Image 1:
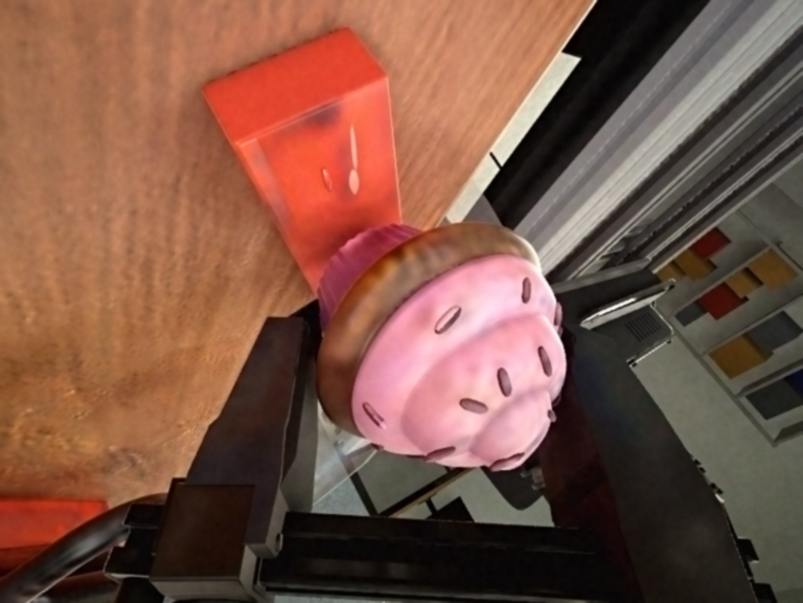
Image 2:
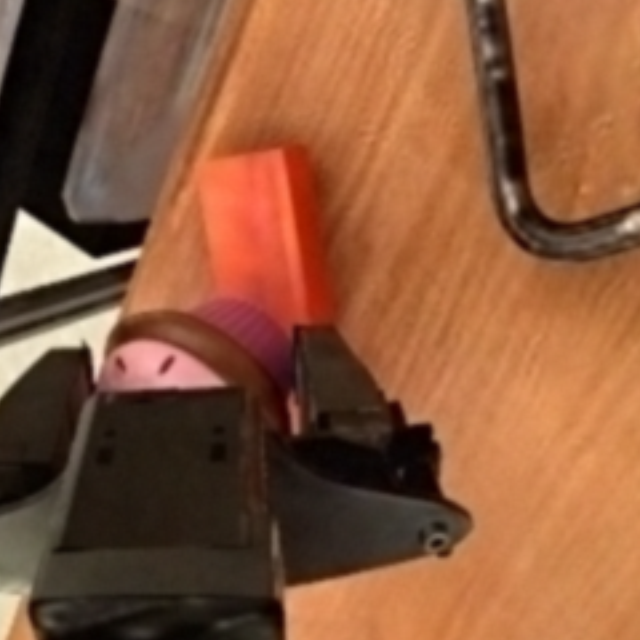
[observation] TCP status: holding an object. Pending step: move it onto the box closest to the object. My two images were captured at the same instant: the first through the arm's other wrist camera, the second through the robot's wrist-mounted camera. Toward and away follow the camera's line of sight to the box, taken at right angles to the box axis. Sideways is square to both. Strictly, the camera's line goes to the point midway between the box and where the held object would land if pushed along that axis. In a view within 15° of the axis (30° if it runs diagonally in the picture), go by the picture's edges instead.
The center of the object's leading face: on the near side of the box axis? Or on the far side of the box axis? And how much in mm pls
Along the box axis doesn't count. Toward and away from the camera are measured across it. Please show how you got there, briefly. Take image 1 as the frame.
Image 1: leading end at [374, 280], box at [355, 251]
Image 2: leading end at [246, 344], box at [264, 325]
Let g be the gap along the axis, d the offset away from image 1's camera, and s the offset to the right in image 1
s ≈ 0.2 mm
In image 1 it looks 8.1 mm out along the axis: 0.87 g + 0.49 d = 8.1
In image 2 it looks 2.4 mm across the axis (down is positive): -0.97 d - 0.23 s = 2.4
Solving: g = 10.7 mm, d = -2.5 mm
Final answer: near side, 2.5 mm

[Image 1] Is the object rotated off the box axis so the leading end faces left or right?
left

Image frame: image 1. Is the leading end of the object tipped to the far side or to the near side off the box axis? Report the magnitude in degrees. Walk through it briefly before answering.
If it were straight, the object would be seen about 65° from end-on
It's seen about 47° from end-on
Its back end leans 65 - 47 = 18° to the near side, so its leading end points to the far side
Final answer: far side, 18°
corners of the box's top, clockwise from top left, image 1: [230, 146], [390, 72], [411, 297], [338, 337]
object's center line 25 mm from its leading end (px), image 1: [435, 347]
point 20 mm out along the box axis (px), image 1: [395, 315]
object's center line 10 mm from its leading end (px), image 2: [226, 367]
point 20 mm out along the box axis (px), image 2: [226, 344]
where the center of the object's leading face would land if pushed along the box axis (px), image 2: [266, 334]
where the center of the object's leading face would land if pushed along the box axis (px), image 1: [353, 246]

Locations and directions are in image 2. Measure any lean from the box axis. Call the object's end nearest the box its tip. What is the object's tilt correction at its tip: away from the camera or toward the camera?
The tip needs 13° away from the camera.

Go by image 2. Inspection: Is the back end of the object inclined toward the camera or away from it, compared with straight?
The back end is inclined 13° away from the camera.
